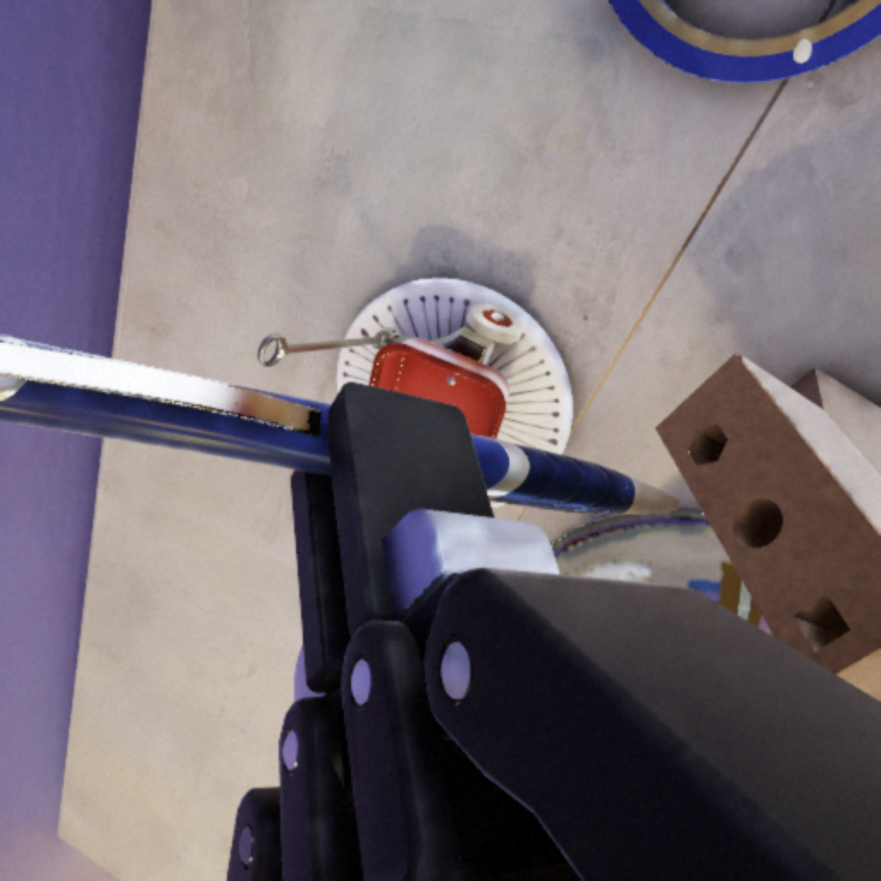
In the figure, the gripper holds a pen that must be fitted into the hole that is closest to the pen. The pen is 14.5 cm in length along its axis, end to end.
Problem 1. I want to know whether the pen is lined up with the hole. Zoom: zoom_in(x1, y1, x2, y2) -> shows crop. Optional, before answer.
zoom_in(510, 340, 860, 690)
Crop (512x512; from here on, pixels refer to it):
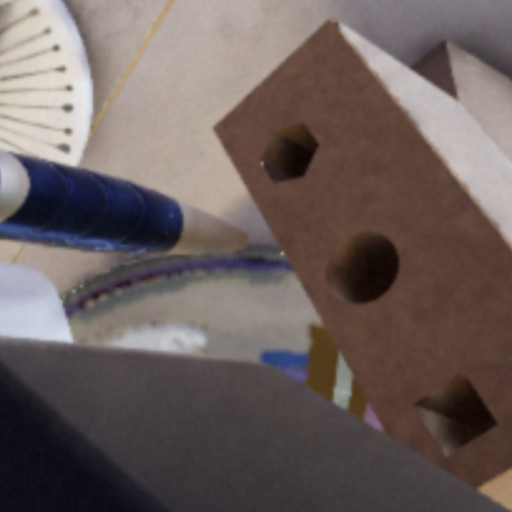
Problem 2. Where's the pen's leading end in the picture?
(241, 240)
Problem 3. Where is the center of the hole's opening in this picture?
(361, 267)
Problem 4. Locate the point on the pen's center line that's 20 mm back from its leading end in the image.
(136, 220)
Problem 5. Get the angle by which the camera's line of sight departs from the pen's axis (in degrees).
42
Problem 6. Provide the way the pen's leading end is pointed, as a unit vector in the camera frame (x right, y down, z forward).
[0.86, 0.17, 0.48]
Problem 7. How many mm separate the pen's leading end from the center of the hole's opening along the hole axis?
33.1 mm
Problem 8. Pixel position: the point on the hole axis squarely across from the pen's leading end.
(228, 202)
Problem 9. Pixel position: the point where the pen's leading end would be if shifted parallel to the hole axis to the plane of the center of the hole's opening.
(376, 302)
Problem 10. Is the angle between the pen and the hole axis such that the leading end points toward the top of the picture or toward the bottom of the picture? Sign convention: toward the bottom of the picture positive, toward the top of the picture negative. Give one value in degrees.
-10
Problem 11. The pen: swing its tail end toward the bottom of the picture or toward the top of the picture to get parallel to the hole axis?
Up
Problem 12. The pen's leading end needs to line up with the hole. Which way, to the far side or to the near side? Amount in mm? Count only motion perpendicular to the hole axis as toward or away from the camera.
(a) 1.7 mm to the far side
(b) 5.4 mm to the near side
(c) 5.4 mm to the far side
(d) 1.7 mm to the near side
c
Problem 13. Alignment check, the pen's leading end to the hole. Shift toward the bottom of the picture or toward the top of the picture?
Up
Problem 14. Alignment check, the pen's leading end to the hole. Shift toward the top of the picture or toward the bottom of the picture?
Up
